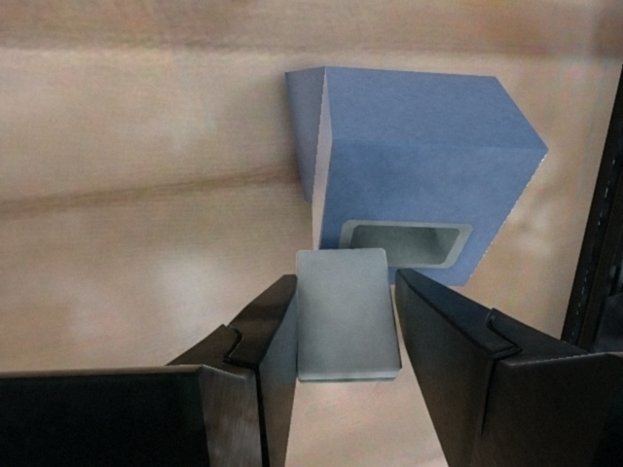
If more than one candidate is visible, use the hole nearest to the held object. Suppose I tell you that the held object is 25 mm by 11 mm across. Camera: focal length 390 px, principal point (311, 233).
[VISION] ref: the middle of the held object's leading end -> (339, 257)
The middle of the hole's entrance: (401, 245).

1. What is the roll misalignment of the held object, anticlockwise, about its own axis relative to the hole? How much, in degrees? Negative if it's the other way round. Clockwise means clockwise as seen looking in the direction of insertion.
5
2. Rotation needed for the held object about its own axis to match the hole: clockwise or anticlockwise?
clockwise
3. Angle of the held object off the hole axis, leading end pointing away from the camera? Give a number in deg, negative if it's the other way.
-8
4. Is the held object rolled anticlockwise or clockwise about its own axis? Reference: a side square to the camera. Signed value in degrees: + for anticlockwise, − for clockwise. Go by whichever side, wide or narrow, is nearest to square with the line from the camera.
-4
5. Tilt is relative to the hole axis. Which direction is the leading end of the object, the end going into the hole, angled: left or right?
right
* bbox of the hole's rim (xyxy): [346, 224, 462, 264]
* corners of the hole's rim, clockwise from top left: (354, 224), (462, 228), (443, 264), (346, 261)
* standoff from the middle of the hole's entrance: 2.7 mm
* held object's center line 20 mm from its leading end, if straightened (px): (344, 317)
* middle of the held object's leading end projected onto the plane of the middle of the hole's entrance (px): (339, 250)
